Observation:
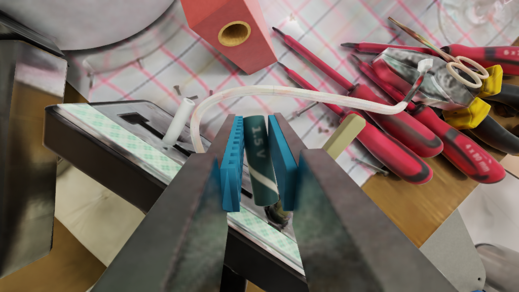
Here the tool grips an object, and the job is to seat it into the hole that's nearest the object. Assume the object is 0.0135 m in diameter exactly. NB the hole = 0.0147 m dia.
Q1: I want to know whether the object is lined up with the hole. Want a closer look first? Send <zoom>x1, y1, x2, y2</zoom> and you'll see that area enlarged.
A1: <zoom>150, 0, 390, 240</zoom>
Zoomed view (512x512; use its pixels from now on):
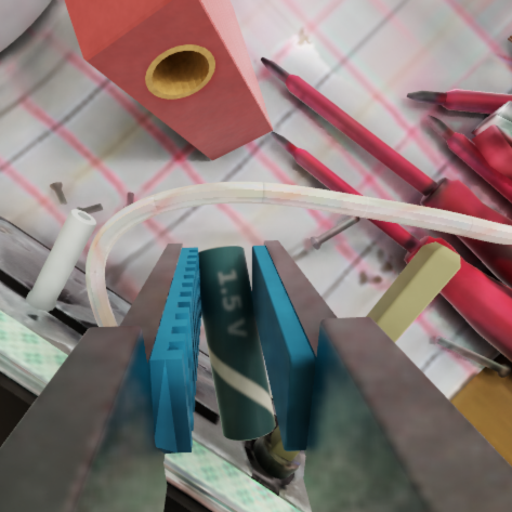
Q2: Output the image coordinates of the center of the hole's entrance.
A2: (180, 74)
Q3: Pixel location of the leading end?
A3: (217, 251)
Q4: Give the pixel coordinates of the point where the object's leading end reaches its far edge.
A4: (219, 256)
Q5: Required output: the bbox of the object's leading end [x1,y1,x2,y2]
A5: [191, 244, 243, 258]
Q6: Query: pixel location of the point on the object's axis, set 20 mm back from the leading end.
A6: (231, 328)
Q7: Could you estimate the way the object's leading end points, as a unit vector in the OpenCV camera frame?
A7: [-0.18, -0.98, 0.01]
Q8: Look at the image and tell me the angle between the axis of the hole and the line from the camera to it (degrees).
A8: 55.5
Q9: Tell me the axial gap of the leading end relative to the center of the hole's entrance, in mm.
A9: 44.5
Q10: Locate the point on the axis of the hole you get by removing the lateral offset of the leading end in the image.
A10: (236, 244)
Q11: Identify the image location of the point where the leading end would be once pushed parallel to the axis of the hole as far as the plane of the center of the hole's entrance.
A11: (163, 85)
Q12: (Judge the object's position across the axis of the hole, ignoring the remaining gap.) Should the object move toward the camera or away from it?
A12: toward
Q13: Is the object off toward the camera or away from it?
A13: away
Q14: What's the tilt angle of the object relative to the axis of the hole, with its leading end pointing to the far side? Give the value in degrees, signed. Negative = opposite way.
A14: 1.3
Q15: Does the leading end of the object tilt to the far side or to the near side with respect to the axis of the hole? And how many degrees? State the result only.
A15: 1.3 degrees to the far side
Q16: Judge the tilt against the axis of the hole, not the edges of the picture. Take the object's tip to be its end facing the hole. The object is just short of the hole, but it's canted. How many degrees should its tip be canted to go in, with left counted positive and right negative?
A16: +8.0°
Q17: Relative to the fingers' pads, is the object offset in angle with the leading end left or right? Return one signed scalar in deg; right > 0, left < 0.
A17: -7.9
